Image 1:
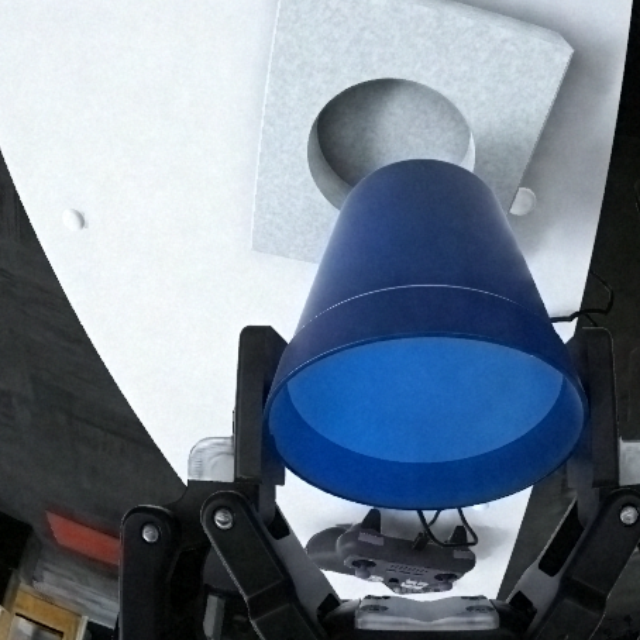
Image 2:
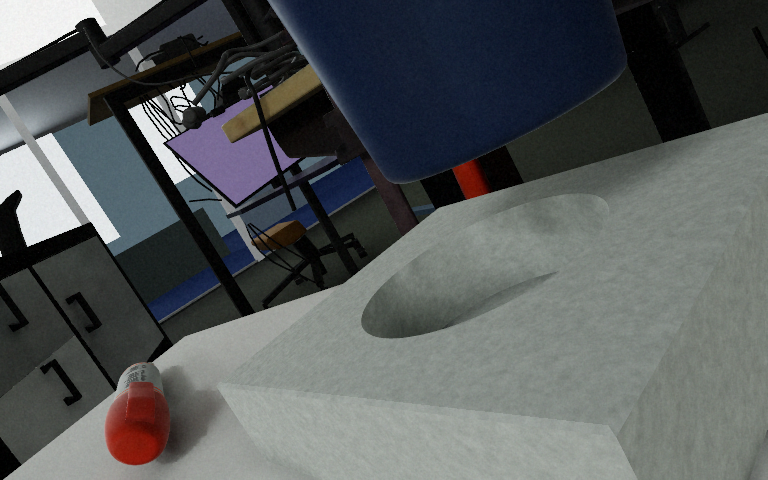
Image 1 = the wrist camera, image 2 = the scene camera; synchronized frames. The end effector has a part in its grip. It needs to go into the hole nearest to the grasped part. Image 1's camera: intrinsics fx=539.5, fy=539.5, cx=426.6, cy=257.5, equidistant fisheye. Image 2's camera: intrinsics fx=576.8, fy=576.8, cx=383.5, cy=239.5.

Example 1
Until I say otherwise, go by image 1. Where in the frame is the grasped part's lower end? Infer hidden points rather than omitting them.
[421, 228]

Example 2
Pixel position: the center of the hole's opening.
[390, 158]

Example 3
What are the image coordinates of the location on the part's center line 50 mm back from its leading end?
[423, 335]

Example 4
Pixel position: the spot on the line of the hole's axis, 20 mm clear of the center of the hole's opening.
[387, 185]

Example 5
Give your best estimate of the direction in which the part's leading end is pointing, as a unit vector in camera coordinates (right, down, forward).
[-0.02, -0.63, 0.78]

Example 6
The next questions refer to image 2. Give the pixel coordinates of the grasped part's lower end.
[502, 127]

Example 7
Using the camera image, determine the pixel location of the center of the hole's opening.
[476, 259]

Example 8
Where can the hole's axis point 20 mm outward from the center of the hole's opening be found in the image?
[437, 184]

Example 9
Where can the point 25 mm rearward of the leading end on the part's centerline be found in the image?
[453, 23]

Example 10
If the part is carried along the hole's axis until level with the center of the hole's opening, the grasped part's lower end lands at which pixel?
[547, 220]

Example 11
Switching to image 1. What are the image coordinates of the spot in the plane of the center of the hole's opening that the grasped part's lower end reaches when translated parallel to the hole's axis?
[421, 192]

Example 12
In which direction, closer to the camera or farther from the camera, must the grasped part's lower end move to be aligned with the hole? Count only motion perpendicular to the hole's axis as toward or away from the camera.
Closer

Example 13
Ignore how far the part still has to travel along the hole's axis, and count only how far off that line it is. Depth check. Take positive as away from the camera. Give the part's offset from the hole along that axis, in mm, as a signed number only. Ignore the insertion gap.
+14.1

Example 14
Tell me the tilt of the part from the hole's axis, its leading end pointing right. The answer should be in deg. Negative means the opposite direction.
-1.0

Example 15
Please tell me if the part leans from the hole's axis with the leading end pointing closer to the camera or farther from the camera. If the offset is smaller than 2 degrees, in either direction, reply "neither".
neither

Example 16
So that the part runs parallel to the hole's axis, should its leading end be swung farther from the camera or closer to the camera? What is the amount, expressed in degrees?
Farther, 0.5 degrees

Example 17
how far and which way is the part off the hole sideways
12.4 mm right

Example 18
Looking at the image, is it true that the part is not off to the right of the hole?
No
